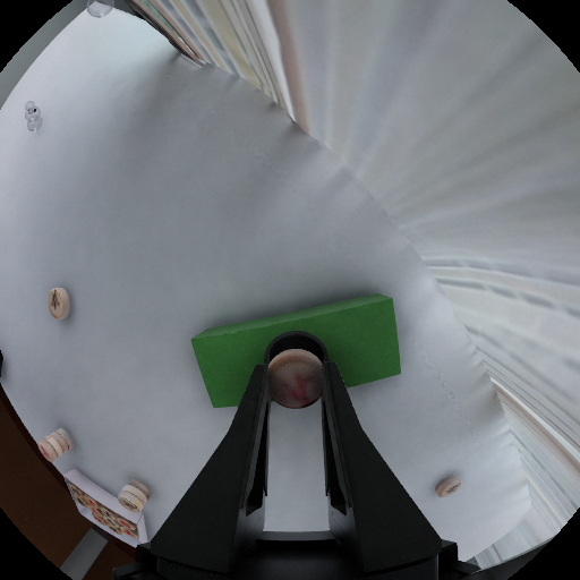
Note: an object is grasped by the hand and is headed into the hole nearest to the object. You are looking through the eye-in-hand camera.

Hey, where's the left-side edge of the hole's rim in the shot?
[267, 360]

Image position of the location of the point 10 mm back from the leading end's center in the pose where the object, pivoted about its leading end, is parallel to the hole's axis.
[295, 385]

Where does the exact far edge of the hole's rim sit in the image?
[295, 386]

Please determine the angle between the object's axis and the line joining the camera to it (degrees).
21

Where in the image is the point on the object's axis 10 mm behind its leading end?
[295, 383]

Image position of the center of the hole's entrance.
[296, 361]

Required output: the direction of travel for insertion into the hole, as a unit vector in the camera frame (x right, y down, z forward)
[0.04, -0.09, 0.99]

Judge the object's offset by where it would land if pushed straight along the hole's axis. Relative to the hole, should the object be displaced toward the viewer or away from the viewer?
Toward the viewer

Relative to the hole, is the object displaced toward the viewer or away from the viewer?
Away from the viewer

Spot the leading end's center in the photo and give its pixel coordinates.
[295, 375]

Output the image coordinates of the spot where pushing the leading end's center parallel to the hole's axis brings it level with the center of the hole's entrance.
[296, 365]

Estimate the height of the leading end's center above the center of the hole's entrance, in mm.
11.9
